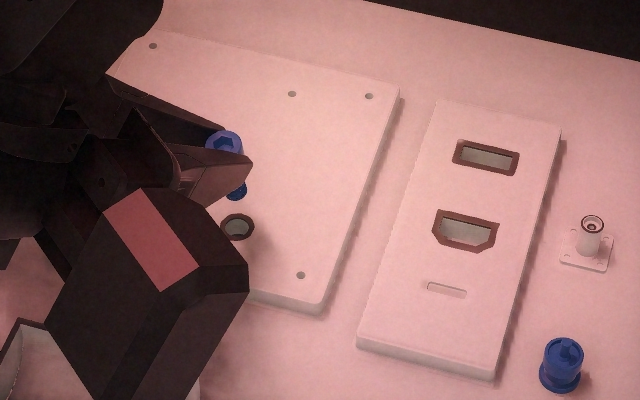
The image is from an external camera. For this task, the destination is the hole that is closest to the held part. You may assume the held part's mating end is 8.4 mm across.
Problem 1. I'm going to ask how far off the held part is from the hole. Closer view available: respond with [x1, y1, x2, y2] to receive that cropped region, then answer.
[200, 160, 300, 260]
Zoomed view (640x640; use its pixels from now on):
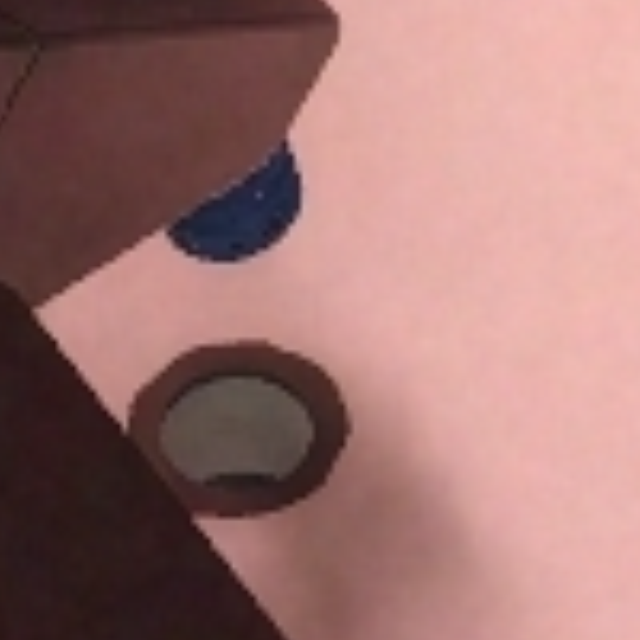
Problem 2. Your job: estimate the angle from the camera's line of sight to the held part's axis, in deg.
36°
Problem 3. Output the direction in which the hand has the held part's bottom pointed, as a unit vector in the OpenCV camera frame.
[0.12, 0.57, 0.81]
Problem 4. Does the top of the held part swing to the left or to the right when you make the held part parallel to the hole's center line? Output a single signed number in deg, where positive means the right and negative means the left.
8
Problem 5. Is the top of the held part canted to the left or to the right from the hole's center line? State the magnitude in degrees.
Left, 8°
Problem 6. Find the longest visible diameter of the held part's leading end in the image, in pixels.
147 px
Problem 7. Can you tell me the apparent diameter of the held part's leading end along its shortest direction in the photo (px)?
119 px
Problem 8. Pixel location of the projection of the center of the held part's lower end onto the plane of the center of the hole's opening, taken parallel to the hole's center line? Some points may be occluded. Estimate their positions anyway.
[241, 419]
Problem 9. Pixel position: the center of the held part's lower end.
[231, 203]
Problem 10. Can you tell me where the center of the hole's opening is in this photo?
[236, 428]
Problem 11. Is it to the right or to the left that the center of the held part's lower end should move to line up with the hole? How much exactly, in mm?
Left, 0.3 mm
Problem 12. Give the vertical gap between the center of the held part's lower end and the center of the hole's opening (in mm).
19.9 mm
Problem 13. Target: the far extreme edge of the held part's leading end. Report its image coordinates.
[227, 142]
